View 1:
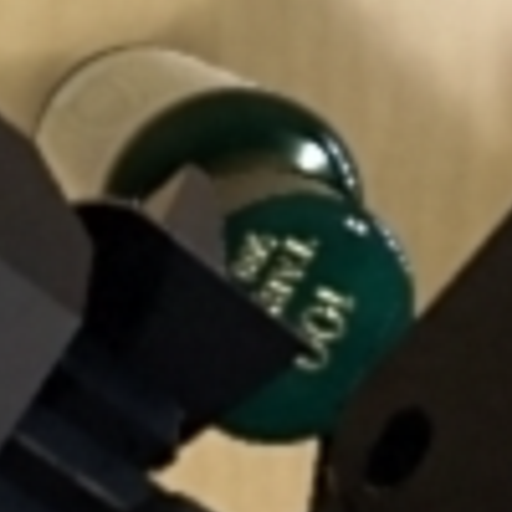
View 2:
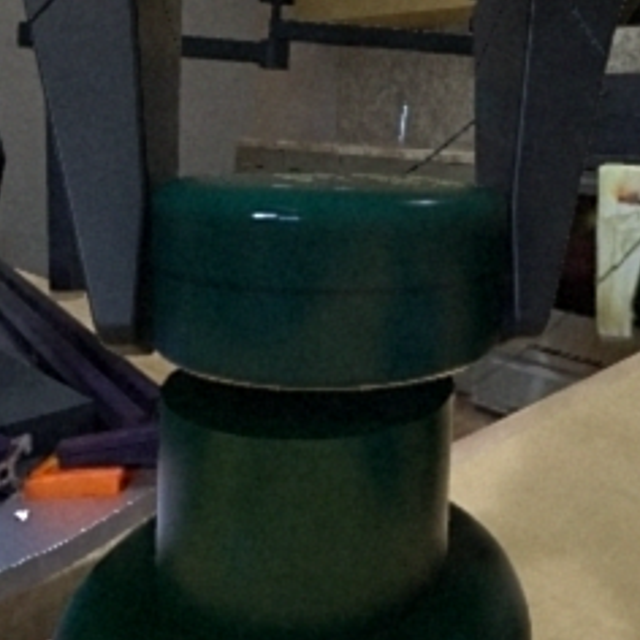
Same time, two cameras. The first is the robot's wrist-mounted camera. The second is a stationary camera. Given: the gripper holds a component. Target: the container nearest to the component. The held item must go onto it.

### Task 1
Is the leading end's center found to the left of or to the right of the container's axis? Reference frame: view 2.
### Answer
Right
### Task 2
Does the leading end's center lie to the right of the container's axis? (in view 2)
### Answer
Yes
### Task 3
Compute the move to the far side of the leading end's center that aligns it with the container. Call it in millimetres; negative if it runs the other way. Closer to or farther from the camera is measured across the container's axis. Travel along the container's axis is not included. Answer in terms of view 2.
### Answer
-6.1
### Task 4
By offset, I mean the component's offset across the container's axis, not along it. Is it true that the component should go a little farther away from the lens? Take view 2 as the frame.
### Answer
No
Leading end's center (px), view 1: (258, 291)
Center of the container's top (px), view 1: (284, 263)
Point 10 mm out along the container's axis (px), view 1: (306, 280)
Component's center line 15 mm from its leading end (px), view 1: (290, 320)
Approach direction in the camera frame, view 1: [-0.25, -0.07, 0.97]
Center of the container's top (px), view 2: (313, 378)
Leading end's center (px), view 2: (332, 333)
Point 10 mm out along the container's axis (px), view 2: (316, 288)
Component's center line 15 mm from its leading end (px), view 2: (336, 207)
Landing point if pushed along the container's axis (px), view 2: (331, 360)
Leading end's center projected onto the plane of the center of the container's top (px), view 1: (251, 285)
